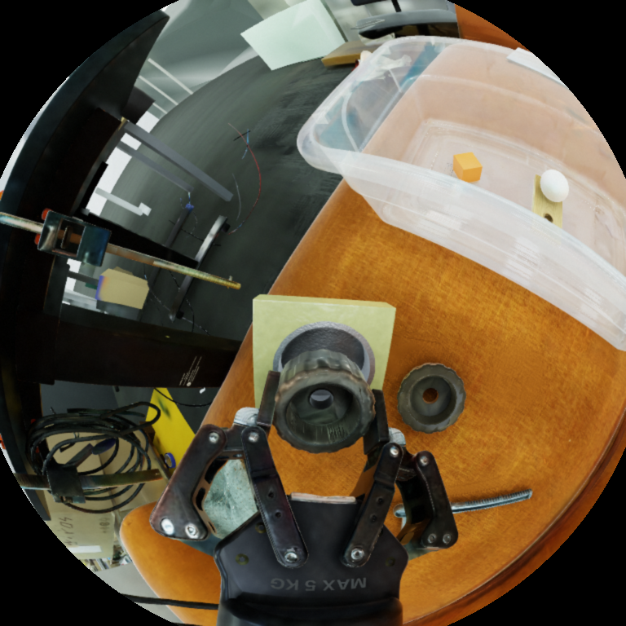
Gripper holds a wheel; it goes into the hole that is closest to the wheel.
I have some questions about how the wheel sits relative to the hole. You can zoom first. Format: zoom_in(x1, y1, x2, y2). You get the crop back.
zoom_in(230, 280, 400, 450)
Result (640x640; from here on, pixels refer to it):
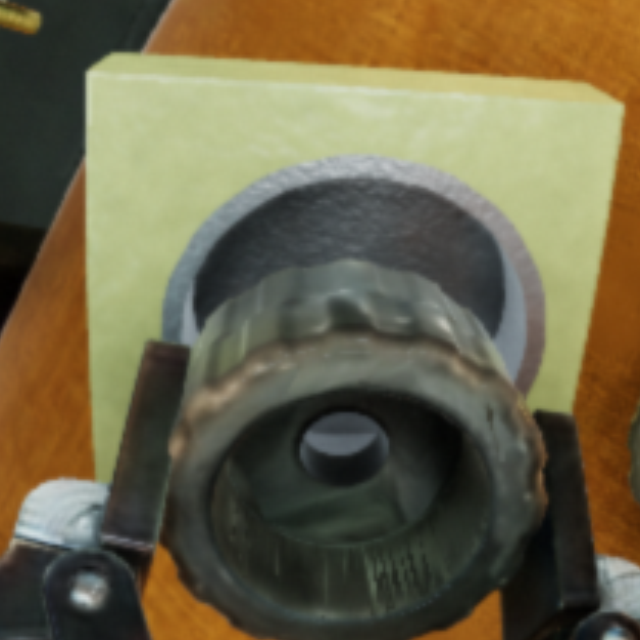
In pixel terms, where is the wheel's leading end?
(340, 419)
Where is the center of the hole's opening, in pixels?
(355, 344)
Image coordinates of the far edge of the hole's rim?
(369, 484)
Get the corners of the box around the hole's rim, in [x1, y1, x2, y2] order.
[182, 176, 526, 484]
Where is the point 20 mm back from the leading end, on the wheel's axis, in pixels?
(348, 479)
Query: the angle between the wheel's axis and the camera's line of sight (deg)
28.4
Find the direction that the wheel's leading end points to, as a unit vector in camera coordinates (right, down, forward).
[-0.03, -0.16, 0.99]
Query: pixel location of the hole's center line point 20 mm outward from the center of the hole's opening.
(363, 399)
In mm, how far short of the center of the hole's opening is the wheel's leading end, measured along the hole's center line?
11.6 mm
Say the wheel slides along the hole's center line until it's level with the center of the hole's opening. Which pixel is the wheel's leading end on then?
(337, 387)
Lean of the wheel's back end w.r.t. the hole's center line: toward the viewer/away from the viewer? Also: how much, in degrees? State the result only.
3.7 degrees toward
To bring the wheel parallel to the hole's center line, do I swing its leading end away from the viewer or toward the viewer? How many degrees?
3.7 degrees toward
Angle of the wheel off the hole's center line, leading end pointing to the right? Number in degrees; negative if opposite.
-1.5
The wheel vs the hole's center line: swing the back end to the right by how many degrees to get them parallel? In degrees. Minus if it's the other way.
-1.5
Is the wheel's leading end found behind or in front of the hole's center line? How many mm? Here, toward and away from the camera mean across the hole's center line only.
8.7 mm behind
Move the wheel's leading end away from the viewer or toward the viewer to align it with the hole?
toward
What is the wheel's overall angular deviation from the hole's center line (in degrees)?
4.0
